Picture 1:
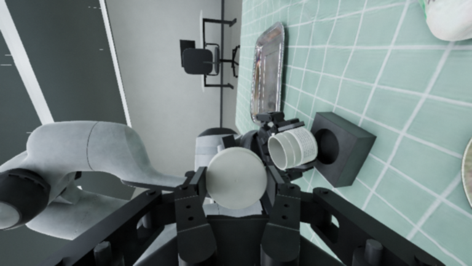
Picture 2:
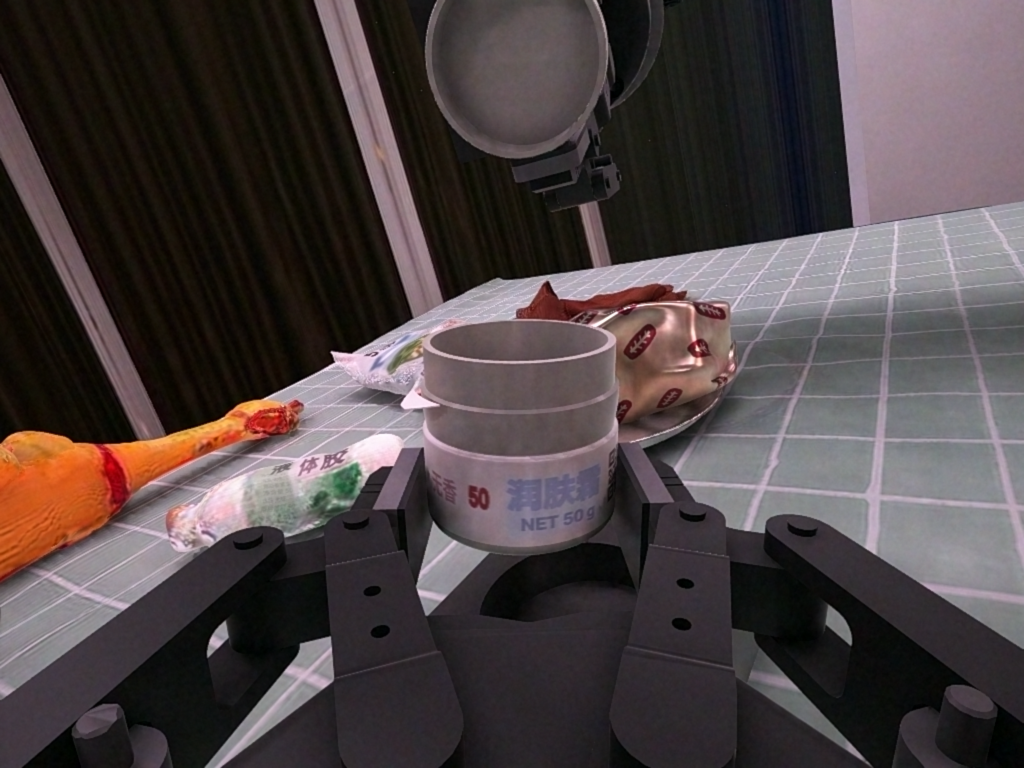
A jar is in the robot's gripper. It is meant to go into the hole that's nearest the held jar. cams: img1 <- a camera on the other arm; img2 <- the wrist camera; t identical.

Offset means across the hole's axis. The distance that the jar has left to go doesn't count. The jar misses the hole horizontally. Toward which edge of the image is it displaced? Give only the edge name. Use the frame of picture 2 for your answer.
left

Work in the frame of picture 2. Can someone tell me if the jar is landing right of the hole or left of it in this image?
It's landing left of it.

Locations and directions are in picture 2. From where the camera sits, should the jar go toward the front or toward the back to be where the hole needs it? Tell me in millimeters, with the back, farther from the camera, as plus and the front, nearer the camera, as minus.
-1 mm

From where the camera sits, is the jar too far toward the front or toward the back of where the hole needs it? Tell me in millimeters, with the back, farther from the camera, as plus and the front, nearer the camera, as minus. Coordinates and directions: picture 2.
+1 mm

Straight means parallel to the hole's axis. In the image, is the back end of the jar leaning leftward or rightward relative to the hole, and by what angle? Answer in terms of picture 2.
Rightward, 13°

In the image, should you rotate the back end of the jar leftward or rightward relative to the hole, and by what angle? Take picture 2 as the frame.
Leftward, 13°

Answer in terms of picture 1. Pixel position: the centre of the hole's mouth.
(324, 146)

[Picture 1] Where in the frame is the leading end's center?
(305, 143)

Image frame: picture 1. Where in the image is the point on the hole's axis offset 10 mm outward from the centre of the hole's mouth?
(318, 146)

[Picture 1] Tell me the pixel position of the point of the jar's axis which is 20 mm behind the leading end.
(293, 147)

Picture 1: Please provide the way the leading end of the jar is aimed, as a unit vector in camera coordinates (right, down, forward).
[0.93, -0.26, 0.24]

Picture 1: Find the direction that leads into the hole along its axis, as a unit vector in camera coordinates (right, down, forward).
[0.97, -0.04, 0.22]

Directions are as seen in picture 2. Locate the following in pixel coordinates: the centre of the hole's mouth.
(568, 597)

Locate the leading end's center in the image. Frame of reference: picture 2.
(521, 508)

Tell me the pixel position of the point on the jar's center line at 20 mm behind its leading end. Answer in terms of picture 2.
(520, 438)

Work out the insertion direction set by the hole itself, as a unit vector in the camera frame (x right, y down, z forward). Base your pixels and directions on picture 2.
[0.24, 0.92, 0.30]

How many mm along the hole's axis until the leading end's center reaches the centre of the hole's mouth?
30 mm

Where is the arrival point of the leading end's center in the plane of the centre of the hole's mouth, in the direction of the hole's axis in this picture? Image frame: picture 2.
(546, 600)

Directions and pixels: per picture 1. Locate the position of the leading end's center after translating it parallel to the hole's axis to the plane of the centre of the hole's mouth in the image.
(324, 141)

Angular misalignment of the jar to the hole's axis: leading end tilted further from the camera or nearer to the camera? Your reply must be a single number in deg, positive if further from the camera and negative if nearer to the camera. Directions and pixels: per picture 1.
0
